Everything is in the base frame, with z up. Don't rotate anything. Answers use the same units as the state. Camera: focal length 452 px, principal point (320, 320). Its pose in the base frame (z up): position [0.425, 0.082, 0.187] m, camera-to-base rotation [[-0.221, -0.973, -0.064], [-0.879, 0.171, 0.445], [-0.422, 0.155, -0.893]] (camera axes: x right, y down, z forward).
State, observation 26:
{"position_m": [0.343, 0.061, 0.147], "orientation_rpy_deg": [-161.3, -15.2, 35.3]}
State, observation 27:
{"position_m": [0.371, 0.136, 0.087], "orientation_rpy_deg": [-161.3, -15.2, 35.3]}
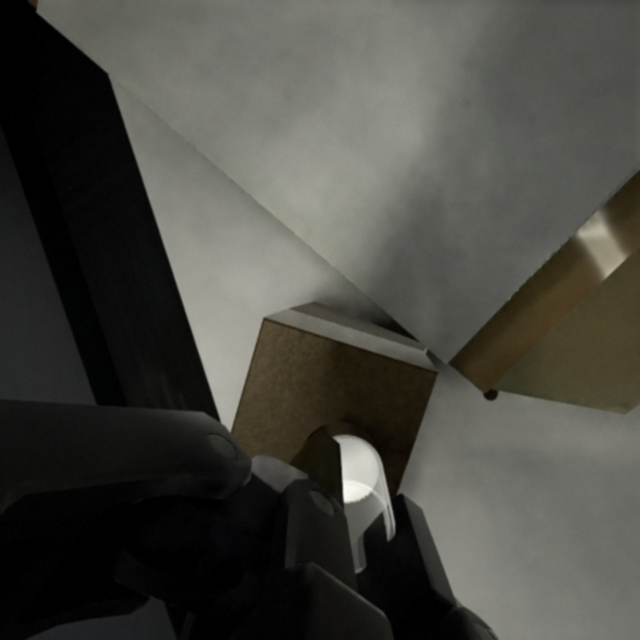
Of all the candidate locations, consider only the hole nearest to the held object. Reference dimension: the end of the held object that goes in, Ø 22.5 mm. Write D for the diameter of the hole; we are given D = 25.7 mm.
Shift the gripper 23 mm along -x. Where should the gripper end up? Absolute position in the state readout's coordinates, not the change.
[0.348, 0.136, 0.087]
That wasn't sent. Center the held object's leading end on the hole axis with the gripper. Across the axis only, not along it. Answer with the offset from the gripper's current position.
[-0.001, 0.003, 0.001]
